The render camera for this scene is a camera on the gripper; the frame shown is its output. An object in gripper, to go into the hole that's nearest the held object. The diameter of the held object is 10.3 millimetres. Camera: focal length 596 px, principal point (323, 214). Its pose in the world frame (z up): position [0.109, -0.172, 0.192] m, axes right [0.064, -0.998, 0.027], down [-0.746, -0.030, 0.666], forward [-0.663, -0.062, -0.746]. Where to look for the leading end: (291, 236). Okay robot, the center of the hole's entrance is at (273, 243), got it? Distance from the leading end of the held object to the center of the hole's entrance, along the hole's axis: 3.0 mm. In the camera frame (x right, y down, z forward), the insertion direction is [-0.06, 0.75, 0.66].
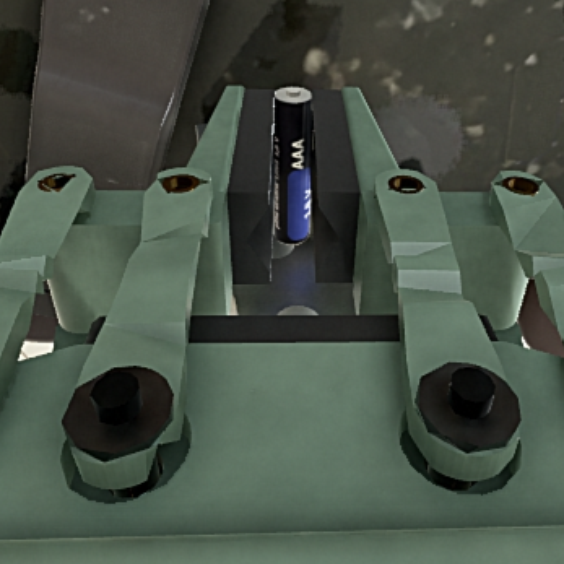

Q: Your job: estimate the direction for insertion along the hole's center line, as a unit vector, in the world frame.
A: [-1.00, 0.00, 0.00]
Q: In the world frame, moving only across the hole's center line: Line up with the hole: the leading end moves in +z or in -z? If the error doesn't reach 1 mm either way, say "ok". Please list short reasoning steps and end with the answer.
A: Move right ≈ -5.3 mm, along [0.00, -1.00, -0.01]
Move away from the camera ≈ 0.0 mm, along [0.00, 0.01, -1.00]
z: -5.3 × -0.01 + 0.0 × -1.0 = 0.1 mm
=> ok
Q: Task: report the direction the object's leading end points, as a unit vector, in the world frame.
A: [-0.99, -0.02, 0.14]
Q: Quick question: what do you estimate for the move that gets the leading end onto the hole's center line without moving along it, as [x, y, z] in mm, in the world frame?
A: [0.0, 5.3, 0.1]
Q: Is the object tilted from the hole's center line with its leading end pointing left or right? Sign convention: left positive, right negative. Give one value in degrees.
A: -1
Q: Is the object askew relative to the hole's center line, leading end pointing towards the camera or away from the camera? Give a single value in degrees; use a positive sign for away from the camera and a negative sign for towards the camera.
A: -8
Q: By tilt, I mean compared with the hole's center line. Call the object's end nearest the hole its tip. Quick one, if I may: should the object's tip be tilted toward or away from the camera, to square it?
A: Away
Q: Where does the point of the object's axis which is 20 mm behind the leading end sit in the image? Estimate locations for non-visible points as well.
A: (292, 175)
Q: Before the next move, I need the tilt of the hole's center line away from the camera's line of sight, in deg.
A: 45
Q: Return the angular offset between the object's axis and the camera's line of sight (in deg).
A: 54
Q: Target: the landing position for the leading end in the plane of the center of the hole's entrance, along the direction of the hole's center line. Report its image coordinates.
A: (291, 243)
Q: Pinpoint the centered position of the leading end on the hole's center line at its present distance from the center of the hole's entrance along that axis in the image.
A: (273, 235)
